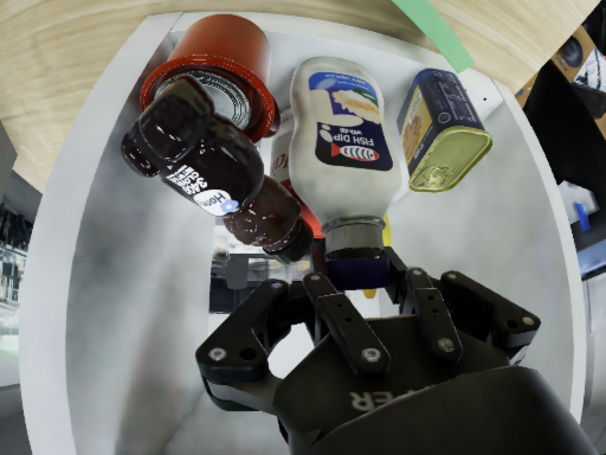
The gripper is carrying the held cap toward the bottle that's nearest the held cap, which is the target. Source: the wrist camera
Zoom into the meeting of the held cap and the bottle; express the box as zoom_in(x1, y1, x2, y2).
zoom_in(300, 200, 420, 320)
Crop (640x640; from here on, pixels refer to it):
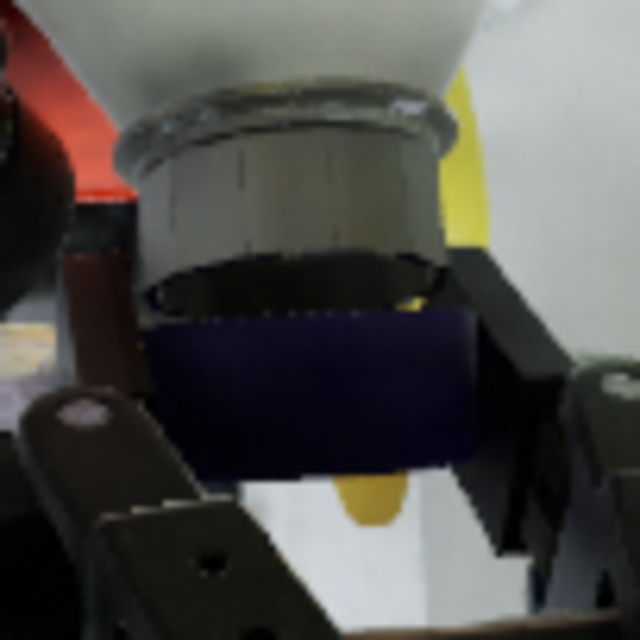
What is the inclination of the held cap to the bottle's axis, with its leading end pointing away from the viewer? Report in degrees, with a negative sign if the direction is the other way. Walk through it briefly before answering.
If it were straight, the held cap would be seen about 78° from end-on
It's seen about 87° from end-on
Its rear end leans 87 - 78 = 9° away from the viewer, so its leading end points toward the viewer
Answer: -9
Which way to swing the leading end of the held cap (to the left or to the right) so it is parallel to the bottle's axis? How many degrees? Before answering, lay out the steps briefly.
Leading end at (295, 319)
10 mm back along its center line: (297, 408)
If it were straight, that would be at (300, 407)
The difference has a component of 2.3 px to the left
At about 8.87 px/mm, that's 2.3 / 8.87 = 0.3 mm
Its rear end leans asin(0.3 / 10) = 2° that way, so its leading end points to the right
Answer: 2° left
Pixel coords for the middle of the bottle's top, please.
(296, 292)
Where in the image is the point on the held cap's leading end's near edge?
(293, 309)
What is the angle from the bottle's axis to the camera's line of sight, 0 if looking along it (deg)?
77
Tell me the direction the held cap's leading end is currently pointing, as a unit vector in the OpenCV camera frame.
[-0.02, -0.98, 0.18]
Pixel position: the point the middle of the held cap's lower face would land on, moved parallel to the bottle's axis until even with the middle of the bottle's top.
(293, 293)
